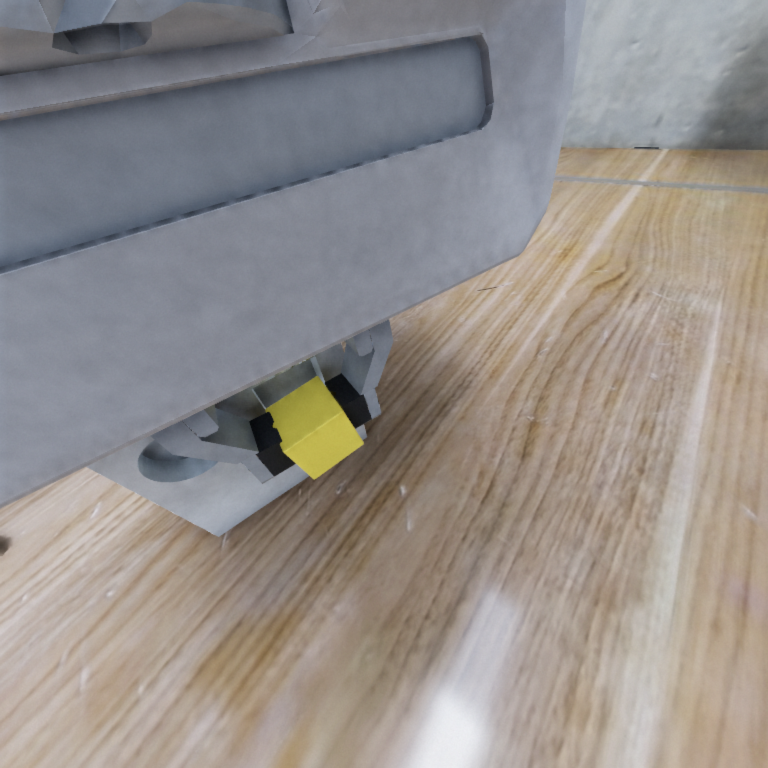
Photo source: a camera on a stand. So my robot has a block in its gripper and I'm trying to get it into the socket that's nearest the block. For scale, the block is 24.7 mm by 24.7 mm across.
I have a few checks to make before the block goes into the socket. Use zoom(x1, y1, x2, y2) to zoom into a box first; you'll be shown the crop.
zoom(180, 300, 350, 470)
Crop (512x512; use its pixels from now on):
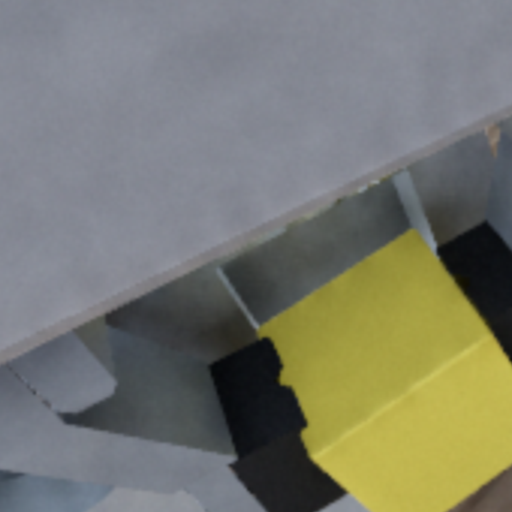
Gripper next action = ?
Tilt the block's back end 3° to the right and 4° away from the viewer, pivoting on its leading end. Turn it 8° clockwise, as seen from its back end. Shift the block 2 mm toward the viewer. Then push it straight in.
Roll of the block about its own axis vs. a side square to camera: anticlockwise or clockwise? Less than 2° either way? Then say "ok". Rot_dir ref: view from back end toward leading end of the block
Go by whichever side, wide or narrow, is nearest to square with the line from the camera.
anticlockwise
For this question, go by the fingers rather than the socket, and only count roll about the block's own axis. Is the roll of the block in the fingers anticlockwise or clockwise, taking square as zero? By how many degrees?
7° anticlockwise
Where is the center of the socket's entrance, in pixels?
(349, 283)
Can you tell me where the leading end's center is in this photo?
(377, 328)
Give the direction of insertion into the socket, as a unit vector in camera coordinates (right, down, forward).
[-0.58, -0.56, 0.59]
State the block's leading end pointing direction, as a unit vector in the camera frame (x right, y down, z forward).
[-0.53, -0.54, 0.66]
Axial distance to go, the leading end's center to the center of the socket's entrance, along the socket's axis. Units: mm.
9 mm
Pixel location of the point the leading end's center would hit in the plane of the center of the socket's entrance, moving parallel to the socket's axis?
(352, 291)
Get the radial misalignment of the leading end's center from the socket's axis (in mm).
2
